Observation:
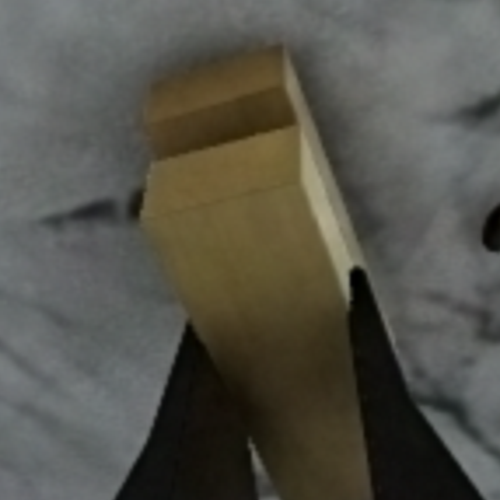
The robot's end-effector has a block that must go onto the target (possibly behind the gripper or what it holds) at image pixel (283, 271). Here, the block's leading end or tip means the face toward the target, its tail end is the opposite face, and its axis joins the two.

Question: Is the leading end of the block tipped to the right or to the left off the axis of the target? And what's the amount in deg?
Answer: Right, 1°
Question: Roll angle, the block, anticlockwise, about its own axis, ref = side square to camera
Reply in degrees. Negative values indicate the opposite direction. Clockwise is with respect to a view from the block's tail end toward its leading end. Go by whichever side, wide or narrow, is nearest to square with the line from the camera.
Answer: 17
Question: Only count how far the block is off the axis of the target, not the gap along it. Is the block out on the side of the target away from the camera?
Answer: Yes
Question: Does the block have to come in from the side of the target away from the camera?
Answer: Yes
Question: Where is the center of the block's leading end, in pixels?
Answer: [294, 310]
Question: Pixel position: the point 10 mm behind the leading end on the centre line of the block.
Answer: [295, 352]
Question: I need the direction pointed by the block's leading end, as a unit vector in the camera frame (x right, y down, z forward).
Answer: [0.07, -0.54, 0.84]
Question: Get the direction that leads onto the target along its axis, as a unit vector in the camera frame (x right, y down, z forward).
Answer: [0.05, -0.53, 0.84]
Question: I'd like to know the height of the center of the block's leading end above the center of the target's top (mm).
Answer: 8 mm
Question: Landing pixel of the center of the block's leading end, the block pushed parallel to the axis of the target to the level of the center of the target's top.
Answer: [293, 279]
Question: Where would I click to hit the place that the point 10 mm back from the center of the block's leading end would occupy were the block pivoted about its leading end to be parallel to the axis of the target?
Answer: [296, 352]
